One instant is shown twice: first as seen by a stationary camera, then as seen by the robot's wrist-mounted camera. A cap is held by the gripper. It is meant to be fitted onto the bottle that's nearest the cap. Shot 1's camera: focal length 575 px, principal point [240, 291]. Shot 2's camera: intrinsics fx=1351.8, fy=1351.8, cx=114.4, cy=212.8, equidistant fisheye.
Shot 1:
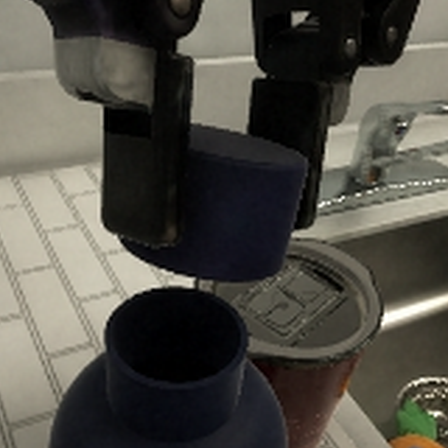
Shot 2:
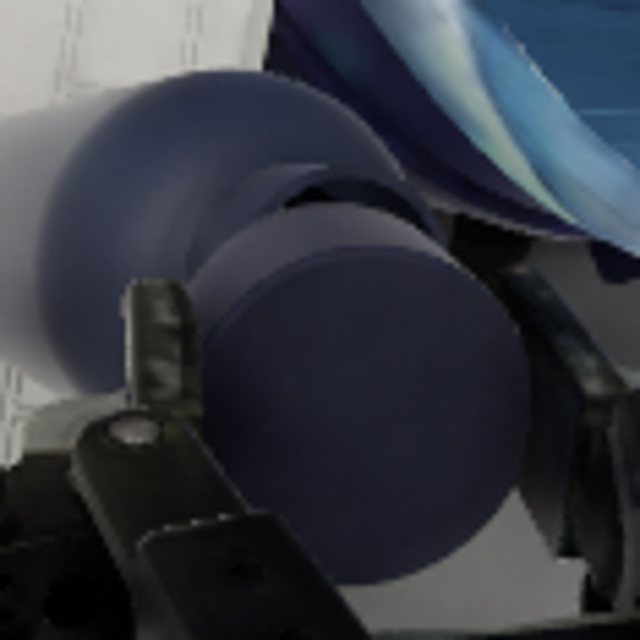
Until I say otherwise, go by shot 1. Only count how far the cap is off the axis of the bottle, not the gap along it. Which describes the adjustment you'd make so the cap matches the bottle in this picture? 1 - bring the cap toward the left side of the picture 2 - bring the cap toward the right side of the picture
1

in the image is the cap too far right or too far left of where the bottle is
too far right

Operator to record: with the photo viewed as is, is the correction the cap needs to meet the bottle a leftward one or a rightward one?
Leftward

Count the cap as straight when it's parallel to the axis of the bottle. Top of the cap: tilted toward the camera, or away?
Away

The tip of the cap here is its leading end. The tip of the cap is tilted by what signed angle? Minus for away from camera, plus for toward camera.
+17.2°

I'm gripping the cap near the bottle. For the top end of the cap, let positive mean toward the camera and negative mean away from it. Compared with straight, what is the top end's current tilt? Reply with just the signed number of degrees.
-17.2

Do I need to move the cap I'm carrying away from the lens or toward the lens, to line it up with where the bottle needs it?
I need to move it toward the lens.

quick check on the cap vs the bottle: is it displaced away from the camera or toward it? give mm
away from the camera, 13.6 mm

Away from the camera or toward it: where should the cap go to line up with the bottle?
Toward it

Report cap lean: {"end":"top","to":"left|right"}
{"end":"top","to":"right"}
